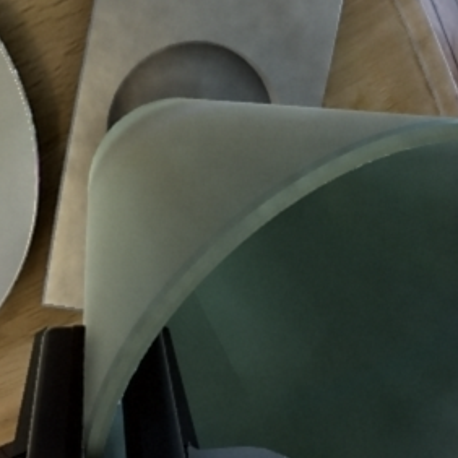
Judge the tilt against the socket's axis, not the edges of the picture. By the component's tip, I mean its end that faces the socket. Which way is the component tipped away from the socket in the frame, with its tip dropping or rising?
rising
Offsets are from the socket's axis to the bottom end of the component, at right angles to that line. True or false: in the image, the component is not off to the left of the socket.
False
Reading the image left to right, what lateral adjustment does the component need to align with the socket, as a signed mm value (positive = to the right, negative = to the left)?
+8.1 mm
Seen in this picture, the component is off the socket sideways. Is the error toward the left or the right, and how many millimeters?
Toward the left, 8.1 mm
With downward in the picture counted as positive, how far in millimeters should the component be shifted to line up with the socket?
-15.6 mm
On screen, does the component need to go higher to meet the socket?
Yes
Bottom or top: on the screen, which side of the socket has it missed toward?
bottom
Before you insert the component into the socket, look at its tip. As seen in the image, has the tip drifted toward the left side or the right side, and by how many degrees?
The left side, 5.9 degrees
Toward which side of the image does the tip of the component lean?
Left
